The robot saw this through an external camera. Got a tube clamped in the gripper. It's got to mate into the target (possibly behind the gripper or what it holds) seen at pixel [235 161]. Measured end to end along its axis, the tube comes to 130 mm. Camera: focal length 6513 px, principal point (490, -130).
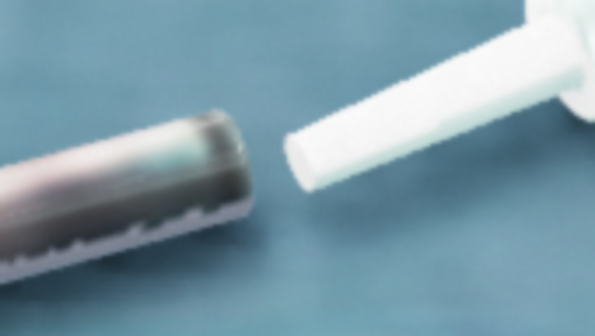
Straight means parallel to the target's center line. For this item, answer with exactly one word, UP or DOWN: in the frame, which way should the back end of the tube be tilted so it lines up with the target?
DOWN
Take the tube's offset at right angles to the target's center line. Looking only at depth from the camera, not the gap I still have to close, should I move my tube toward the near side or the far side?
Toward the far side.
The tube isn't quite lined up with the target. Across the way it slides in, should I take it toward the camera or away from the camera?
away
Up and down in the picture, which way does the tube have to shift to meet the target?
Up
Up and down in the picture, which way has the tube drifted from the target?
Down
